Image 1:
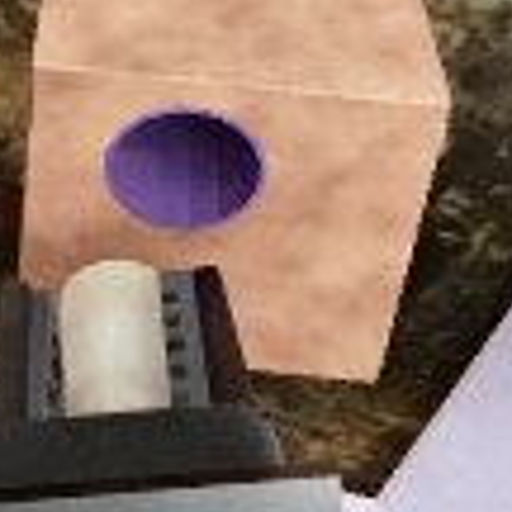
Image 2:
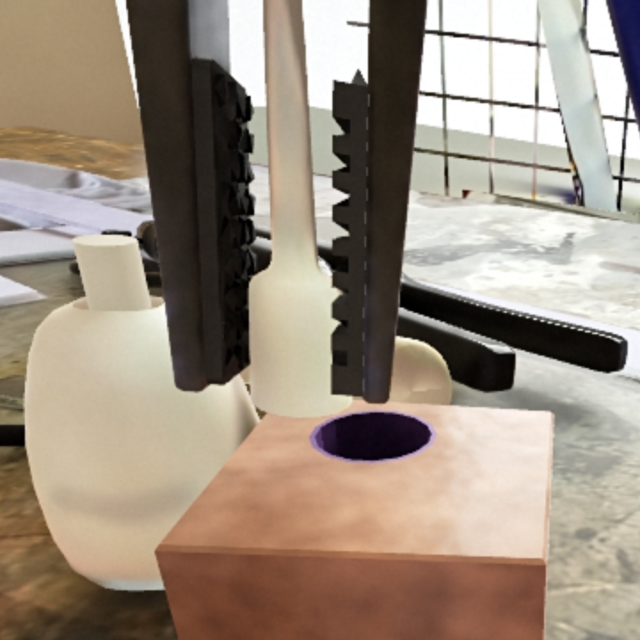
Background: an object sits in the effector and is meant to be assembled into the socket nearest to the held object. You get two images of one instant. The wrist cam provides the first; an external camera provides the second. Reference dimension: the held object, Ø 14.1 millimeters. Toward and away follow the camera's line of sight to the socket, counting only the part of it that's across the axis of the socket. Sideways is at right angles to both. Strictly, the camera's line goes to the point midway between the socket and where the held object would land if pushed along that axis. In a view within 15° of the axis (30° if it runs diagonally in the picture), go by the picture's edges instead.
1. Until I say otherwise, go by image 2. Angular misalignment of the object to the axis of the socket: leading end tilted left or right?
Left
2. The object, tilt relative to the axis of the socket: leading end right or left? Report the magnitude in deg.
4° left
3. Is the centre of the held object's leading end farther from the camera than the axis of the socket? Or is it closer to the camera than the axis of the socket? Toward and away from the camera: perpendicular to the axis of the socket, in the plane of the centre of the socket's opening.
Closer
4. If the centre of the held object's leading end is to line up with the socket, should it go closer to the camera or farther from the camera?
Farther
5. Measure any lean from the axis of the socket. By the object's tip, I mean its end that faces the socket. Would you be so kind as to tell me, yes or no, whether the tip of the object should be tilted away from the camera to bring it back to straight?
Yes
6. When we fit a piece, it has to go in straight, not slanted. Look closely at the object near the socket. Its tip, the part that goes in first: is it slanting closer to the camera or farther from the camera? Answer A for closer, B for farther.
A
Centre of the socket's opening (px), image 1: (184, 170)
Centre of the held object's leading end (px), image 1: (117, 302)
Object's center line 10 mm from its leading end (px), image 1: (119, 369)
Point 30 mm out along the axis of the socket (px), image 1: (187, 374)
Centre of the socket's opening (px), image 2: (374, 435)
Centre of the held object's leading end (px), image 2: (302, 399)
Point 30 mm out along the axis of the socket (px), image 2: (359, 261)
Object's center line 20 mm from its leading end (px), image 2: (296, 267)
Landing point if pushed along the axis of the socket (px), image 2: (311, 464)
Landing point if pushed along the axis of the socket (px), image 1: (120, 232)
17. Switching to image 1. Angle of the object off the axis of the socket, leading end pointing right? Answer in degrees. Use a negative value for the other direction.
-4
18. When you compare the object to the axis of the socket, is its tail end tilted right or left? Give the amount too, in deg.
4° right
